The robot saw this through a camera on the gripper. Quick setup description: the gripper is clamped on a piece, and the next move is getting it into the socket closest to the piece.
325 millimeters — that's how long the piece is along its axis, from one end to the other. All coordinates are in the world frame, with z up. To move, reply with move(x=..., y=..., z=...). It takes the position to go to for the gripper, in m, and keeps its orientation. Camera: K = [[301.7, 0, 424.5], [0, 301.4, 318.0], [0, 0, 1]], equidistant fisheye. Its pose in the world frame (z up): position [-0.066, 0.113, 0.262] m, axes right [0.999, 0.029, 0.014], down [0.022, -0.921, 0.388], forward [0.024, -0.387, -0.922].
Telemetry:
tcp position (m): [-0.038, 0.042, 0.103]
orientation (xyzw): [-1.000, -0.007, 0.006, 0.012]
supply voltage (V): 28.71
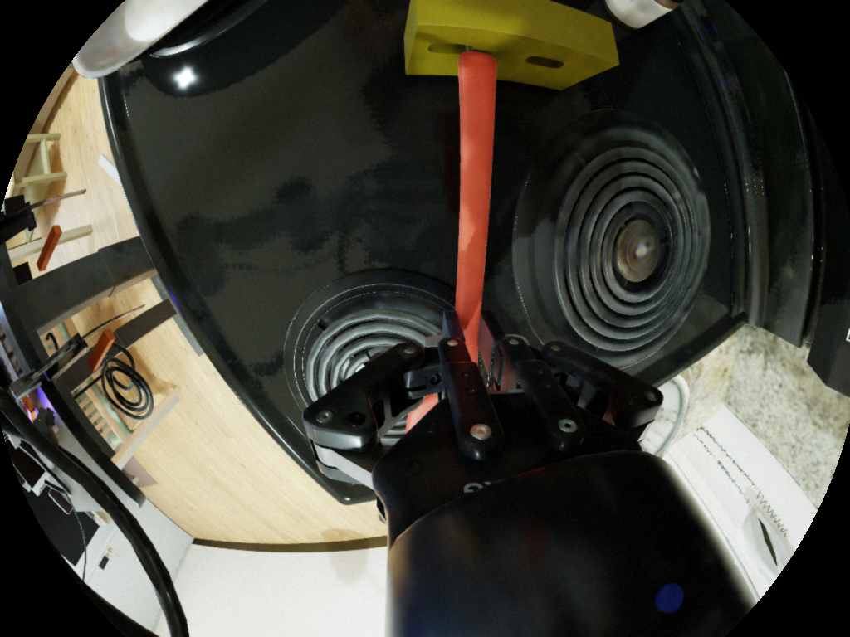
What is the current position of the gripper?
[-0.038, 0.042, 0.103]
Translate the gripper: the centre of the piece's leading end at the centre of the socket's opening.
move(x=-0.052, y=0.045, z=0.101)
